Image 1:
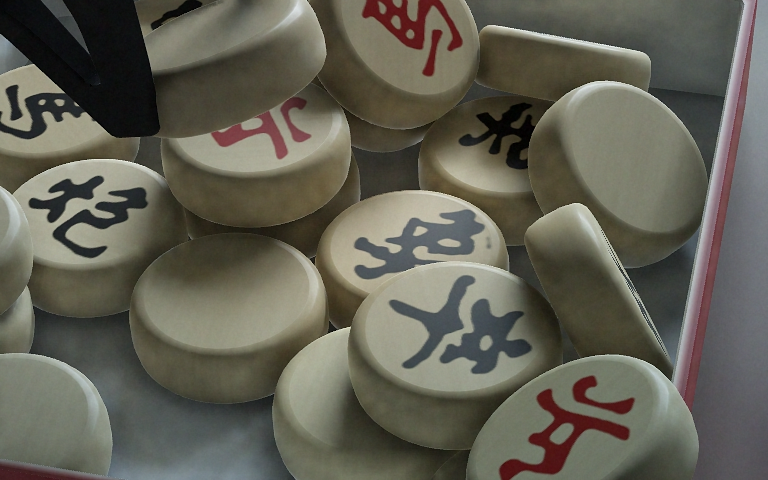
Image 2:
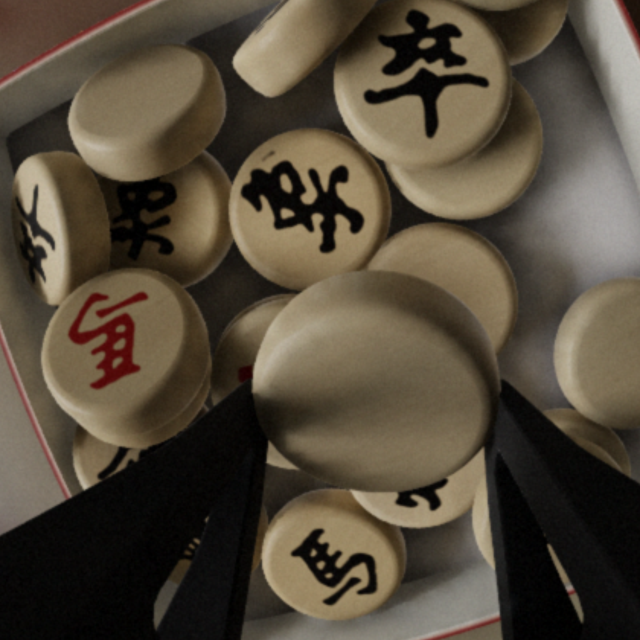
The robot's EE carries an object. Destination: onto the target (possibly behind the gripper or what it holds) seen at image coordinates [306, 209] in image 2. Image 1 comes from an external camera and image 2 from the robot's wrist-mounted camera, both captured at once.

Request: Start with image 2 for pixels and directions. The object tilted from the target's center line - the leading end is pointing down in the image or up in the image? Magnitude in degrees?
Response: up, 23.4 degrees

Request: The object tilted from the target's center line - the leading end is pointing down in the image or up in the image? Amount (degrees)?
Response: up, 23.4 degrees

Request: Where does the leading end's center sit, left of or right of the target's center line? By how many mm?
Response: right, 20.9 mm

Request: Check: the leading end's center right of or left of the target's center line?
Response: right

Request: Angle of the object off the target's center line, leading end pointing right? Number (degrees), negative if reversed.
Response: 2.0

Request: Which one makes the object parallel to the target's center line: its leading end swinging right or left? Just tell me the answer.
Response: left

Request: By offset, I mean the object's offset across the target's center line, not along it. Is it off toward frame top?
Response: No

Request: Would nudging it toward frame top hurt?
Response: No
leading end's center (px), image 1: (234, 94)
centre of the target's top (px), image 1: (411, 245)
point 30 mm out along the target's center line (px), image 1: (408, 145)
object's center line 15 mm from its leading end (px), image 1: (209, 33)
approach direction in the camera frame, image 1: [0.03, 0.76, 0.65]
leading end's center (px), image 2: (378, 364)
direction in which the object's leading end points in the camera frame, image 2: [0.09, -0.44, 0.90]
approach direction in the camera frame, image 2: [0.06, -0.04, 1.00]
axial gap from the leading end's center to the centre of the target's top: 44.6 mm
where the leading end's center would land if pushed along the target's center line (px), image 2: (382, 326)
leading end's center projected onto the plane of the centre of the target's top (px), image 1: (249, 245)
